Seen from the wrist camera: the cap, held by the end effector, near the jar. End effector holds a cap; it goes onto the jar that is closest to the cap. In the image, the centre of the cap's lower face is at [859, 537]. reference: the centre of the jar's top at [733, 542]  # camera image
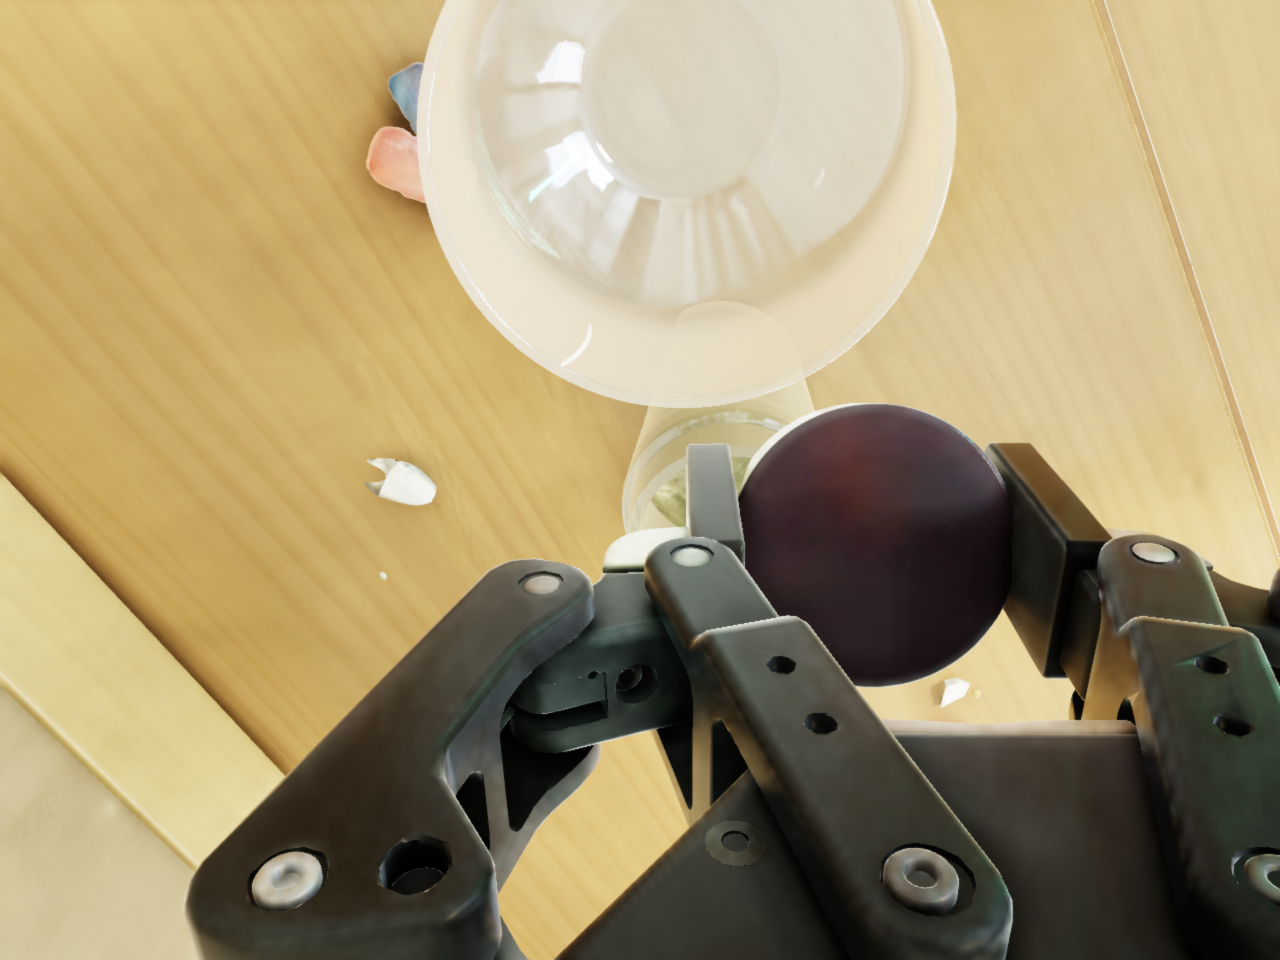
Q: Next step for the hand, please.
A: Swing the cap's tail end 5 degrees left and 21 degrees farther from the camera, pivoting on its leading end. Shift the cap 21.3 mm left and 3.6 mm farther from the camera. Then guide it straight on.
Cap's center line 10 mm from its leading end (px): [871, 545]
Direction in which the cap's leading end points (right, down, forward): [0.03, -0.07, 1.00]
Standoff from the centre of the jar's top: 12.1 mm
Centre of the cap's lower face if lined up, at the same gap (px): [736, 578]
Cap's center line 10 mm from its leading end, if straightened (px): [869, 569]
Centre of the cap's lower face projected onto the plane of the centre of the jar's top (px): [848, 503]
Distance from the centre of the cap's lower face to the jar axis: 21.6 mm
